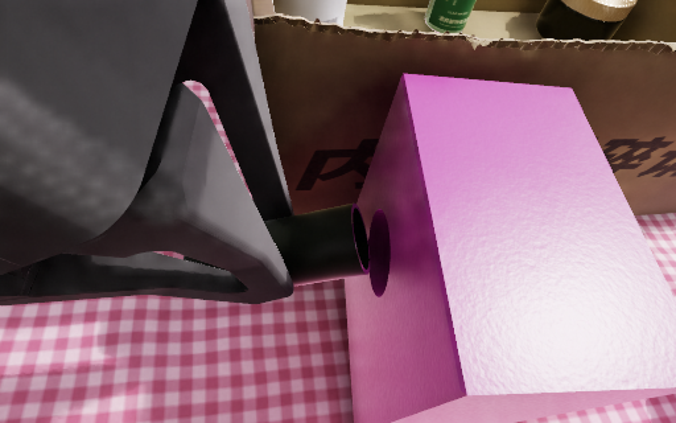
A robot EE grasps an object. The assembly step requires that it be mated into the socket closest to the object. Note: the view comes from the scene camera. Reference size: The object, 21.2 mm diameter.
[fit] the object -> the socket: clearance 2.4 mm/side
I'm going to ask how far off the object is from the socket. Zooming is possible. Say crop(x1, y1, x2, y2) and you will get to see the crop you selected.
crop(250, 120, 470, 340)
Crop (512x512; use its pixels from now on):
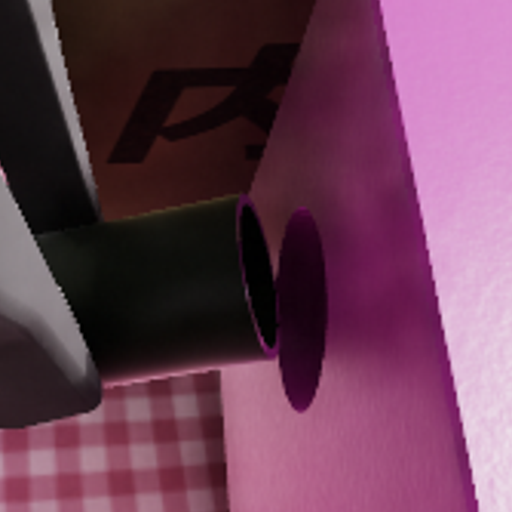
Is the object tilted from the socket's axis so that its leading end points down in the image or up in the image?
up
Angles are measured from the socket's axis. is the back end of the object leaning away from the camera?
yes
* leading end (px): (259, 275)
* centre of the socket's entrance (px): (298, 308)
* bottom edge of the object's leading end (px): (274, 359)
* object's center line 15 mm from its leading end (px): (148, 296)
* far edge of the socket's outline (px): (275, 306)
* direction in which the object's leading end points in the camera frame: [0.96, -0.19, -0.23]
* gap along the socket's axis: 5.4 mm
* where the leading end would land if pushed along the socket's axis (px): (301, 276)
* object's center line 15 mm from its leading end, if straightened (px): (141, 273)
